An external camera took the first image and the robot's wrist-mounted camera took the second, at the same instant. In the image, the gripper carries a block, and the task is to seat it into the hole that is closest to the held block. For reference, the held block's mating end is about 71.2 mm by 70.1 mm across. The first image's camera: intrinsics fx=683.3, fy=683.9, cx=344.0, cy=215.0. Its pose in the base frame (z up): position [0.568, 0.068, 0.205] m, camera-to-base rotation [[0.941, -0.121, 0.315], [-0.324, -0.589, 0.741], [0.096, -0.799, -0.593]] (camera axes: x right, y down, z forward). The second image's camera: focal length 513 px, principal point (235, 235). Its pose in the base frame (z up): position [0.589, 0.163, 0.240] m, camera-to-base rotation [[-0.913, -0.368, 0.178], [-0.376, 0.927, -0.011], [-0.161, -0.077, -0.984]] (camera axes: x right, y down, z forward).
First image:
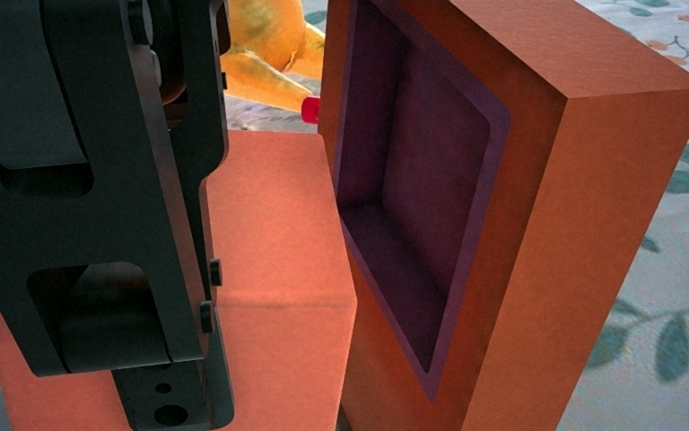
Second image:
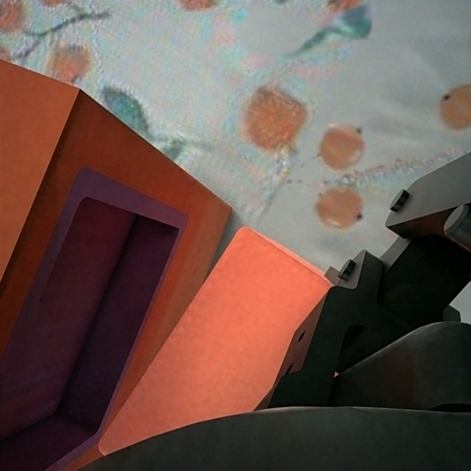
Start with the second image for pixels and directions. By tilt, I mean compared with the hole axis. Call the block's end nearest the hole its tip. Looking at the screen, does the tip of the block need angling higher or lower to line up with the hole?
Lower
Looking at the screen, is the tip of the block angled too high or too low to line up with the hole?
Too high
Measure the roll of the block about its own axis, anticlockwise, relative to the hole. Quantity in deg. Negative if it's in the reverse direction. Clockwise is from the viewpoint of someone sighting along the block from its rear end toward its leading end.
1
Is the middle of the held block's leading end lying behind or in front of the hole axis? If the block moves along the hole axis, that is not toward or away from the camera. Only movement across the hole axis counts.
behind
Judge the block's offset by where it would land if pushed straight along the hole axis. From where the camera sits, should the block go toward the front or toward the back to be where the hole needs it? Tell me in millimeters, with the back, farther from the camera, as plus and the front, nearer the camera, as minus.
-29.5 mm
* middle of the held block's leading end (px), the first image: (325, 308)
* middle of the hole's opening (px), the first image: (392, 176)
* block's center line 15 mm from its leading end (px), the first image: (269, 308)
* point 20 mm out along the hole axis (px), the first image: (319, 184)
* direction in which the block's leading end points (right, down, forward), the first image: [0.99, 0.02, 0.17]
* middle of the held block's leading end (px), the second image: (200, 323)
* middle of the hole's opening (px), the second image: (91, 344)
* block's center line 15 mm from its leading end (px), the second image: (237, 351)
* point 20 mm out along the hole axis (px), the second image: (157, 375)
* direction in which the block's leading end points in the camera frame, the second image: [-0.81, -0.55, 0.20]
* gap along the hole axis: 0.0194 m
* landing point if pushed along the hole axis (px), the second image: (147, 300)
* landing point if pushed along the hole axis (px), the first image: (391, 297)
